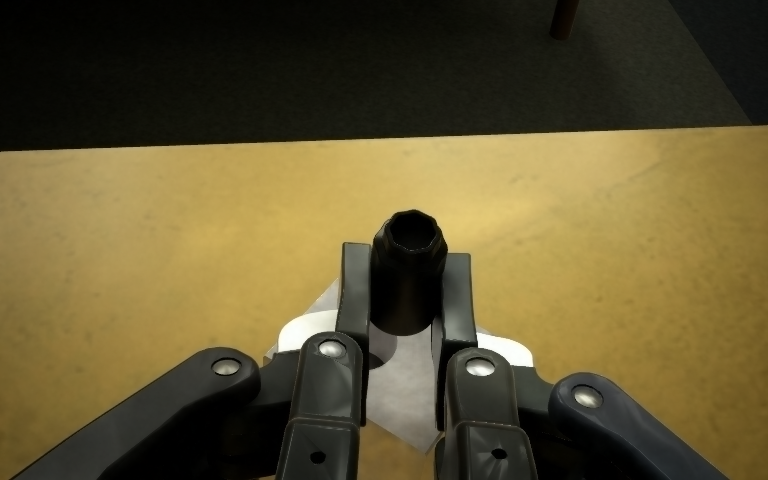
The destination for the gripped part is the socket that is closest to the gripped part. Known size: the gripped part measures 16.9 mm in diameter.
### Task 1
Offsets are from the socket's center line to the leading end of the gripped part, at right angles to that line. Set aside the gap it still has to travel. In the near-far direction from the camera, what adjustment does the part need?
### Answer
Move it farther from the camera.

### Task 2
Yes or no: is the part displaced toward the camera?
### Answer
Yes

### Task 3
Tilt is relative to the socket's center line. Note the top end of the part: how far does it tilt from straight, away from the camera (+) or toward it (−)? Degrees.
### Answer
-8°

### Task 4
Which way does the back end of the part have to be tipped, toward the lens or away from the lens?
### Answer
Away from the lens

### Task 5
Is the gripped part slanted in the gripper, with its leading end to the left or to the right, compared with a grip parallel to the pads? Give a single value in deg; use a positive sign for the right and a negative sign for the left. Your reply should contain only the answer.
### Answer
0
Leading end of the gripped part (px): (400, 304)
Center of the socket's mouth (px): (359, 338)
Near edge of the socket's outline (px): (354, 370)
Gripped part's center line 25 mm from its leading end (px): (410, 242)
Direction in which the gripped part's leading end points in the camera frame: [-0.07, 0.58, 0.81]
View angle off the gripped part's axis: 32°
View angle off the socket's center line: 37°
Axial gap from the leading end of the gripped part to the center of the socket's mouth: 21 mm
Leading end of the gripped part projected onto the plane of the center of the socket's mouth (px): (391, 357)
